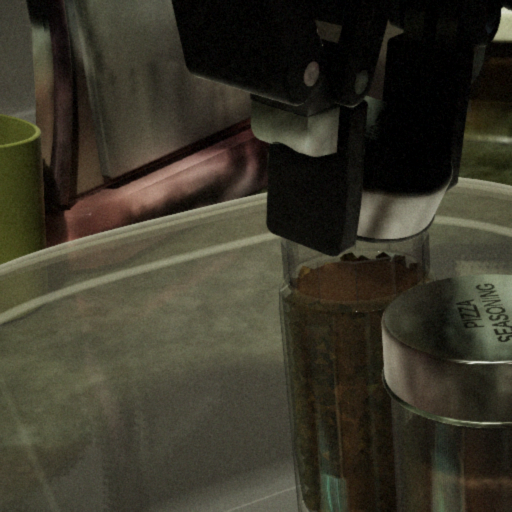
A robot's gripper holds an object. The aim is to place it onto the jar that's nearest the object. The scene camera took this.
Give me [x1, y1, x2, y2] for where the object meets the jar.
[240, 70, 490, 320]
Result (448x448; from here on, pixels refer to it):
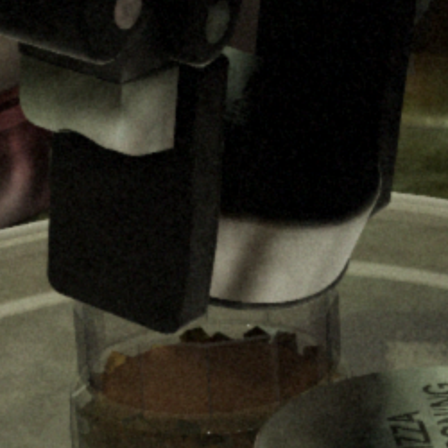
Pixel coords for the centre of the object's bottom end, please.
(198, 208)
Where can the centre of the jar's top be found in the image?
(205, 297)
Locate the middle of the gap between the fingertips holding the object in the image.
(226, 260)
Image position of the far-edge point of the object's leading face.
(210, 126)
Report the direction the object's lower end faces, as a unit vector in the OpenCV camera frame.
[-0.29, 0.74, 0.61]
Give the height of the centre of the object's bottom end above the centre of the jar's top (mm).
13.4 mm
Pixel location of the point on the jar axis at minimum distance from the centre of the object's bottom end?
(199, 208)
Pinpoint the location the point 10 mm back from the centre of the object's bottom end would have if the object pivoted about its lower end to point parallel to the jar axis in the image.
(194, 139)
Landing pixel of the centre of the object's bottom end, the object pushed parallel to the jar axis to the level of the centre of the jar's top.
(204, 297)
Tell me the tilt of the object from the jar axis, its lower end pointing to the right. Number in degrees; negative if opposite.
-23
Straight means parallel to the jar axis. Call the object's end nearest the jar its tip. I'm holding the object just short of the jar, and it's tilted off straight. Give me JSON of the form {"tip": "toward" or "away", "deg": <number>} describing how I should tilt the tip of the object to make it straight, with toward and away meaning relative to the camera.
{"tip": "toward", "deg": 18}
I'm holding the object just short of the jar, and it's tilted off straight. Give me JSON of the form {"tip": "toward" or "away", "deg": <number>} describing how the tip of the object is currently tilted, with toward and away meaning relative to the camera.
{"tip": "away", "deg": 18}
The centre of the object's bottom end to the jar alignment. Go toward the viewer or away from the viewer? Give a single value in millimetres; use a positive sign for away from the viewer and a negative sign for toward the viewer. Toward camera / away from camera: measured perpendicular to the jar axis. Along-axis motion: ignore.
-0.1
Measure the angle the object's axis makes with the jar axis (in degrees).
29°
